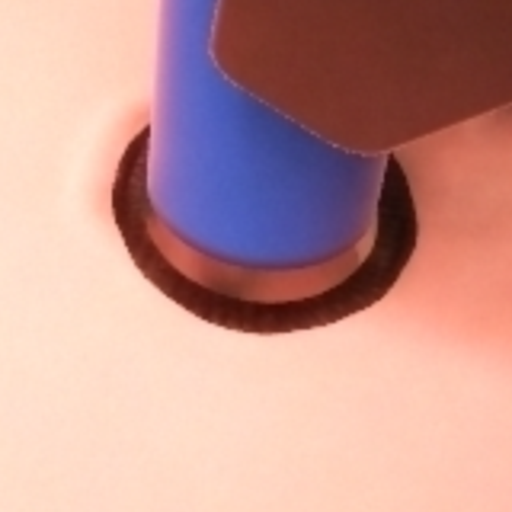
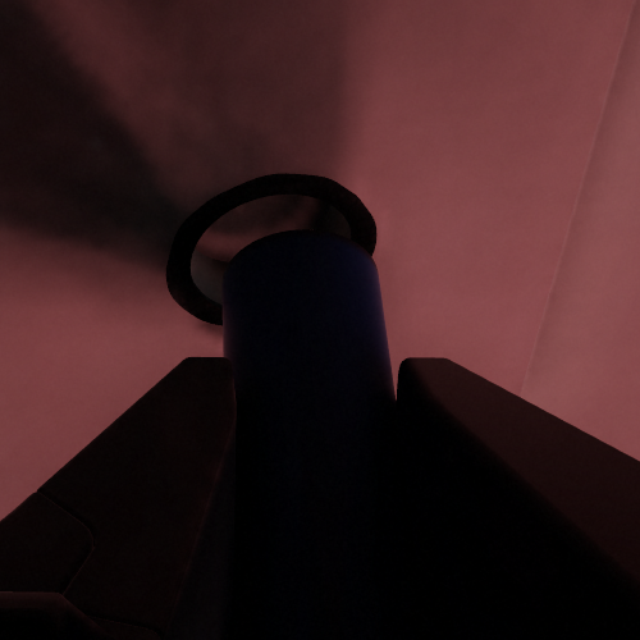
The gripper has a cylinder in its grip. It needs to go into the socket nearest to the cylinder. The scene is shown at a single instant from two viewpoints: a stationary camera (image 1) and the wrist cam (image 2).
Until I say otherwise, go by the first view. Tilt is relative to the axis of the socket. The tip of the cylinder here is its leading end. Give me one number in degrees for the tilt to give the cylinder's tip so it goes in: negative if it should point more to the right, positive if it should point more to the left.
+2°
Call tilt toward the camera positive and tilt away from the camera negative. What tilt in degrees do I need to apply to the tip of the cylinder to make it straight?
-10°
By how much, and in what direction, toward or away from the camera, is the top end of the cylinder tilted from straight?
10° away from the camera
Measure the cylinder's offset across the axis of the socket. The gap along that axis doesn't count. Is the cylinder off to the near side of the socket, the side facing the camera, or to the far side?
near
